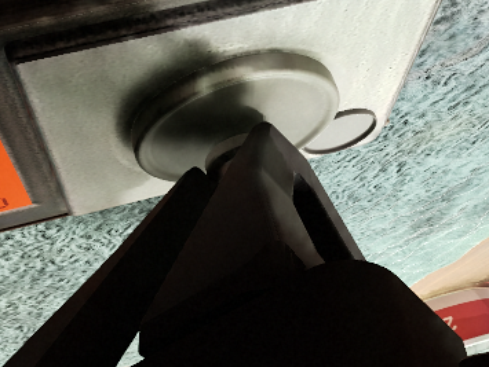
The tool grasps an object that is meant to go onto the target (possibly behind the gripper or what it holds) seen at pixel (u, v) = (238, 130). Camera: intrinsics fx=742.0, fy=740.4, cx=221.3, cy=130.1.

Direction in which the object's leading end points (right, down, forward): [-0.24, -0.78, 0.58]
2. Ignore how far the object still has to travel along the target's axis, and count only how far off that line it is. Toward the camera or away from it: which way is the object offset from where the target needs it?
Away
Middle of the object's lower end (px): (242, 155)
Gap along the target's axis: 4.6 mm
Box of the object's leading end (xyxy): [204, 131, 280, 178]
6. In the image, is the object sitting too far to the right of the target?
No
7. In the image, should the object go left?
No
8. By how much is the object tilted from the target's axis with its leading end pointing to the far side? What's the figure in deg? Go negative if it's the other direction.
8
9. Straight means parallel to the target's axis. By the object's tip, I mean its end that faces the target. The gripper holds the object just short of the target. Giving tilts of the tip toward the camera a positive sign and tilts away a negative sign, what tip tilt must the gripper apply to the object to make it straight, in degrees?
+8°
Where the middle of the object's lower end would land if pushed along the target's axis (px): (236, 137)
